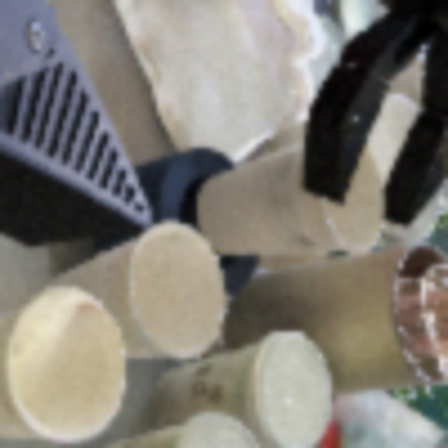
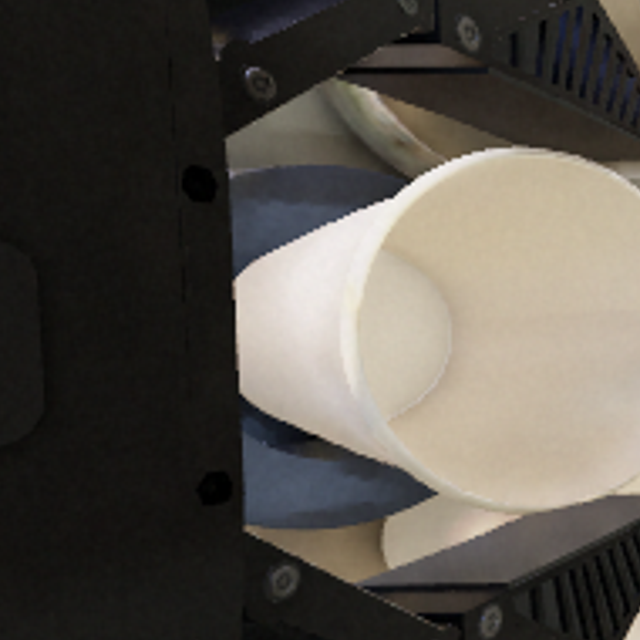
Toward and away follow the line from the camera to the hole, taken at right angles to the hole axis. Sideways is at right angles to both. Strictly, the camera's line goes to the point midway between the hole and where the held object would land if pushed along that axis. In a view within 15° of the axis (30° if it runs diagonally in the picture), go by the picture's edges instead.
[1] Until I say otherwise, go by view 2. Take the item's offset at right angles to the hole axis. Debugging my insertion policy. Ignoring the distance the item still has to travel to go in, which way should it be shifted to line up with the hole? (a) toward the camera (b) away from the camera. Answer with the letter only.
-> b
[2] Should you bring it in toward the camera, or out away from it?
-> Out away from it
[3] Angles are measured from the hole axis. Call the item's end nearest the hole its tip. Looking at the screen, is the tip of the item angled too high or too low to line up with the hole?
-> Too low
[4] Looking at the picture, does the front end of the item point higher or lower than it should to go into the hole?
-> lower
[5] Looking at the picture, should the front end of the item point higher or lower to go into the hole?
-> higher
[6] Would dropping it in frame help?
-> Yes
